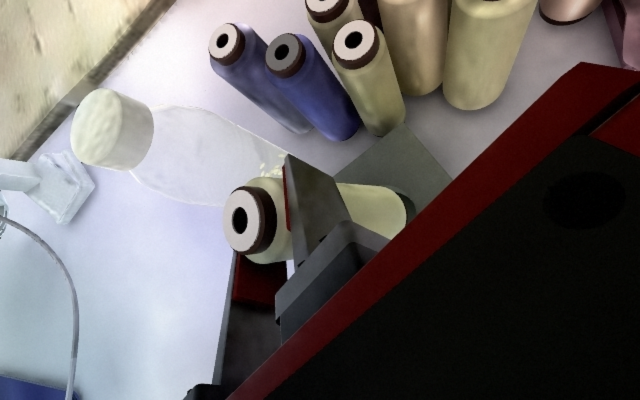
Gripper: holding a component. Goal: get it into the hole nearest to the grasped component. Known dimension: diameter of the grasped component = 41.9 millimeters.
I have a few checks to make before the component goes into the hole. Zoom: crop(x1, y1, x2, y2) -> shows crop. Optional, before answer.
crop(170, 40, 500, 370)
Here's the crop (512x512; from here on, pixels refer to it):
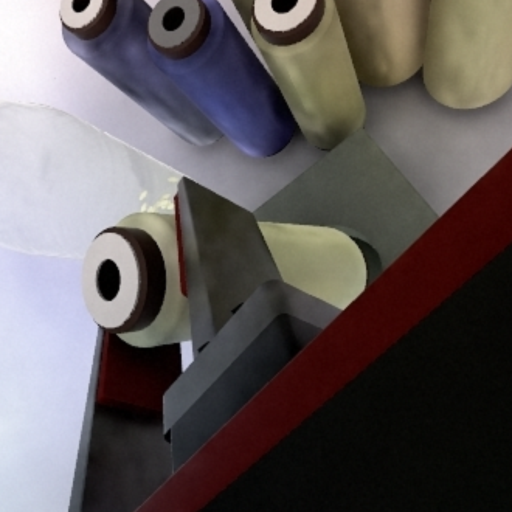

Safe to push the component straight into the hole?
Not yet. Swing the component's tail end 17° to the right and 4° toward the top of the picture, pivoting on its leading end. Then guide it straight in.
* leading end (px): [328, 273]
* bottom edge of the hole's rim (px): [332, 323]
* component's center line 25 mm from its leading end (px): [300, 274]
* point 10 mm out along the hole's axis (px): [327, 272]
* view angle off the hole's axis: 10°
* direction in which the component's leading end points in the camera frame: [0.63, 0.03, 0.77]

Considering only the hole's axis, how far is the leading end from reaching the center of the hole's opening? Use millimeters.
Can't tell exactly from nearly end-on: about 0 to 22 mm. A look from the side would help.
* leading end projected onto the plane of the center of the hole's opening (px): [332, 274]
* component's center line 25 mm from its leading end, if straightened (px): [317, 269]
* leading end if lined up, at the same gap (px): [327, 272]
